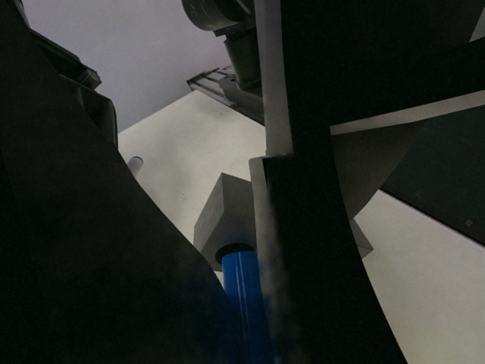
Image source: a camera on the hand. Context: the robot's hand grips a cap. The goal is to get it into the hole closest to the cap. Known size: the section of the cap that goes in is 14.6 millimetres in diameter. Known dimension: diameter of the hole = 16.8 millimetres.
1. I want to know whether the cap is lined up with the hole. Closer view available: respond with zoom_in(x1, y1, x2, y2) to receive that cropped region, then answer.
zoom_in(150, 174, 340, 364)
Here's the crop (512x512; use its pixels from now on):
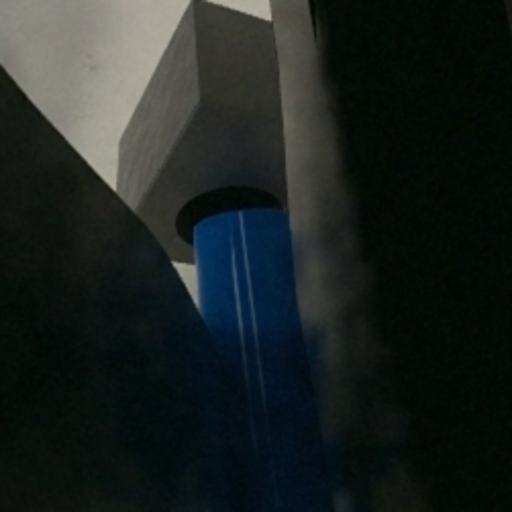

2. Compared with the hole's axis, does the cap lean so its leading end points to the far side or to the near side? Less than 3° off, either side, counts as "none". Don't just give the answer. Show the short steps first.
If it were straight, the cap would be seen about 56° from end-on
It's seen about 74° from end-on
Its rear end leans 74 - 56 = 18° to the far side, so its leading end points to the near side
So: Near side

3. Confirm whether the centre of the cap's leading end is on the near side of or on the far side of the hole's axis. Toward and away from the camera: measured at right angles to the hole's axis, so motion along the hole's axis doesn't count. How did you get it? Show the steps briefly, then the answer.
Leading end at [241, 222], hole at [230, 221]
Gap along the axis ≈ 2.4 mm
Pushed straight in, it lands at [240, 208]
Its miss has a component of 11.1 px to the near side
Scale that way ≈ 3.95 px/mm
Offset = 11.1 / 3.95 = 2.8 mm
So: Near side

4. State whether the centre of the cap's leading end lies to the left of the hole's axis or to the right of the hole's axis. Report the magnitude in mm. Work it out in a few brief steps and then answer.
Leading end at [241, 222], hole at [230, 221]
Gap along the axis ≈ 2.4 mm
Pushed straight in, it lands at [240, 208]
Its miss has a component of 10.5 px right
Scale that way ≈ 6.65 px/mm
Offset = 10.5 / 6.65 = 1.6 mm
So: 1.6 mm right

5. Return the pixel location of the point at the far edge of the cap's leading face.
[242, 235]

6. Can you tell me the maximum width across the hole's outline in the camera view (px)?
111

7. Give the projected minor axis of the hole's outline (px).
65

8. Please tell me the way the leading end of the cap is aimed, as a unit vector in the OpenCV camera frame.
[-0.11, -0.83, 0.55]

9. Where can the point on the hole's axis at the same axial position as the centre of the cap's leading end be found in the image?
[232, 235]

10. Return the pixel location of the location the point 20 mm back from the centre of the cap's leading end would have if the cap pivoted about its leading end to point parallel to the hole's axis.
[258, 364]
